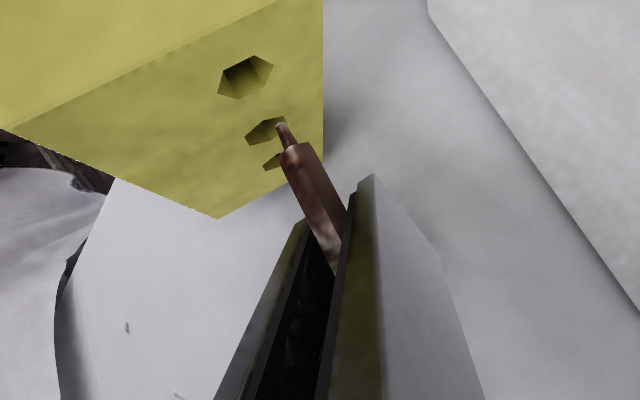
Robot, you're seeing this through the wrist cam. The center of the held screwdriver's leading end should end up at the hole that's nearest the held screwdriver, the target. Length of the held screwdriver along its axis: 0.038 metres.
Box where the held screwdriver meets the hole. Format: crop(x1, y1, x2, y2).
crop(150, 50, 370, 270)
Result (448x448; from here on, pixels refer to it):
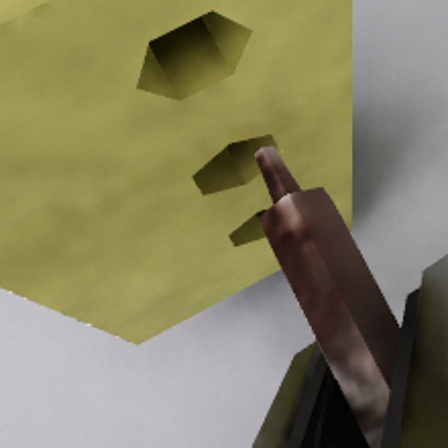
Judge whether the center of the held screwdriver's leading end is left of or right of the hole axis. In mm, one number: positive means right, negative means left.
3.0
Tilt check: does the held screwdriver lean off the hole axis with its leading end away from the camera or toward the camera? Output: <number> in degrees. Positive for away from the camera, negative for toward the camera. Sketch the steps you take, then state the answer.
If it were straight, the held screwdriver would be seen about 66° from end-on
It's seen about 61° from end-on
Its rear end leans 66 - 61 = 5° toward the camera, so its leading end points away from the camera
So: 5
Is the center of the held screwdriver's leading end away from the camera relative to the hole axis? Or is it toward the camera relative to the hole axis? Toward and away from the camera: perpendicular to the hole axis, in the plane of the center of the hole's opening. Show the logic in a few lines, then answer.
Leading end at (264, 152), hole at (239, 165)
Gap along the axis ≈ 1.9 mm
Pushed straight in, it lands at (255, 137)
Its miss has a component of 16.0 px toward the camera
Scale that way ≈ 4.13 px/mm
Offset = 16.0 / 4.13 = 3.9 mm
So: toward
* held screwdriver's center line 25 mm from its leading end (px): (375, 370)
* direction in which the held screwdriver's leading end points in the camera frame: [-0.44, -0.86, 0.25]
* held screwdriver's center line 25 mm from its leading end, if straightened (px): (385, 367)
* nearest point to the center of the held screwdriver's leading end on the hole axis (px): (247, 179)
